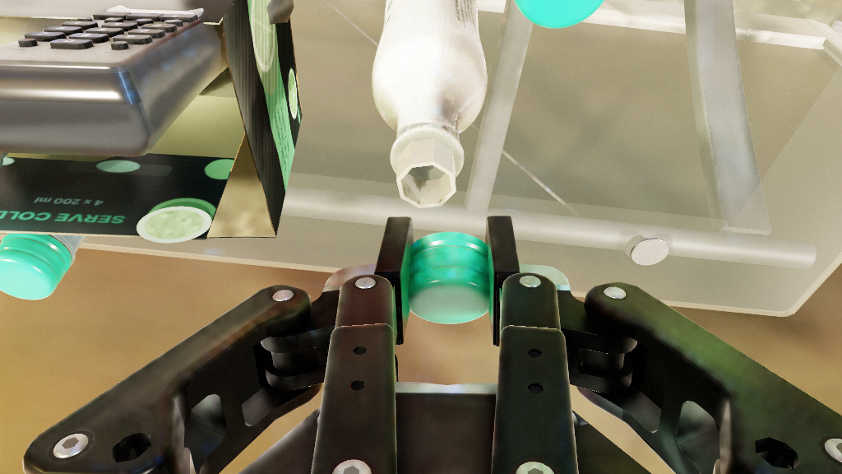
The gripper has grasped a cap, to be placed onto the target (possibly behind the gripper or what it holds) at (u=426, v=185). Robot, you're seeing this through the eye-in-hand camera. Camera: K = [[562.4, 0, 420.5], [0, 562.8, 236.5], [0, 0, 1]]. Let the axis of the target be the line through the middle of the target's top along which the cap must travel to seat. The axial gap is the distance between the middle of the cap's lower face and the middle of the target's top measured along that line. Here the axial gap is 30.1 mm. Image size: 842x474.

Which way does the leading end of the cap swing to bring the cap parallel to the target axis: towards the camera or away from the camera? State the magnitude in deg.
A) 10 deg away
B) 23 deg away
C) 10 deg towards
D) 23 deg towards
A
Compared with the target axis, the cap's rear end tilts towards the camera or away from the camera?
away
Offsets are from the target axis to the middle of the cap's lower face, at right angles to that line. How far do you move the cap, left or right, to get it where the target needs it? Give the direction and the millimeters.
7.4 mm left
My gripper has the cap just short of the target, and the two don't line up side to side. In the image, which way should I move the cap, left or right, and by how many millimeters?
Left, 7.4 mm
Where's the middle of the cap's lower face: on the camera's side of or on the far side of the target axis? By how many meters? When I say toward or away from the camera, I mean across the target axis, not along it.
0.0029 m to the far side
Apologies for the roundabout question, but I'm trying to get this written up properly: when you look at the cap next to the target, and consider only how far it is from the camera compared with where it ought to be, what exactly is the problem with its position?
It's too far from the camera
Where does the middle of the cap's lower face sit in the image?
(449, 256)
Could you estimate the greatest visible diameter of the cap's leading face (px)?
85
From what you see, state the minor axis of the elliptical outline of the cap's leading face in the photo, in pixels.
48
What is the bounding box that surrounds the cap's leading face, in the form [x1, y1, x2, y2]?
[406, 230, 491, 279]
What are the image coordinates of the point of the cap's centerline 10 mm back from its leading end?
(449, 285)
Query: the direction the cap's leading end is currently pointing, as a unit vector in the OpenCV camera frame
[0.03, -0.80, 0.60]
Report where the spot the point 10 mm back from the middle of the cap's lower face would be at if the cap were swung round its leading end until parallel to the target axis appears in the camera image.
(449, 281)
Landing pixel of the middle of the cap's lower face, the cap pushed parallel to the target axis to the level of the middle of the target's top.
(448, 192)
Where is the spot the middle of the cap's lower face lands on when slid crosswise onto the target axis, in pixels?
(424, 249)
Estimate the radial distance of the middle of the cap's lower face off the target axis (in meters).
0.0080
